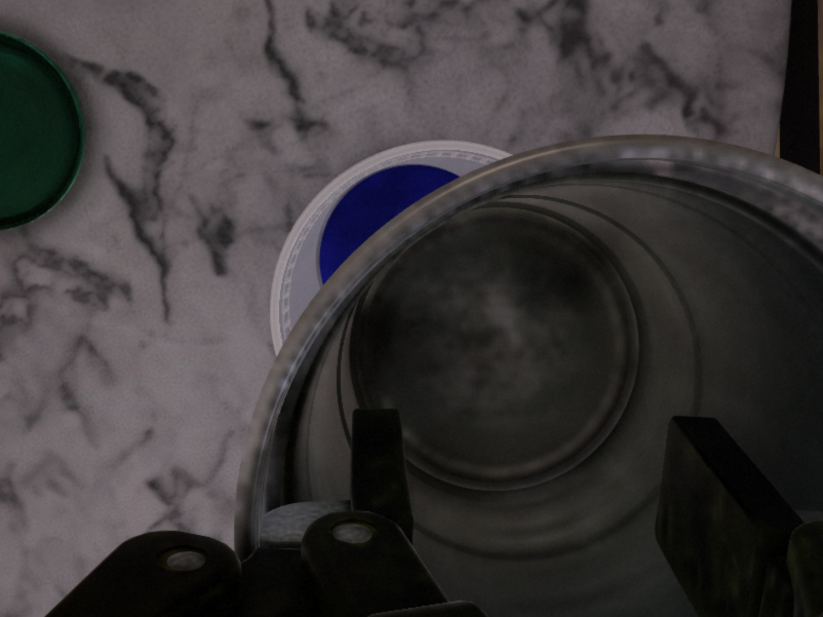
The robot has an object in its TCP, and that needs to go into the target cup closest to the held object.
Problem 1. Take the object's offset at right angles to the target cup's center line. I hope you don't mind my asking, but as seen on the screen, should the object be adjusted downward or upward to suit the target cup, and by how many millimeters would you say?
Downward, 15.9 mm
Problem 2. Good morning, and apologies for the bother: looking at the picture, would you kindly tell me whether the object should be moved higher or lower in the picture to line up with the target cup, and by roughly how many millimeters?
Lower, by 15.9 mm
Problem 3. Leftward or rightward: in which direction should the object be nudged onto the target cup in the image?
Rightward
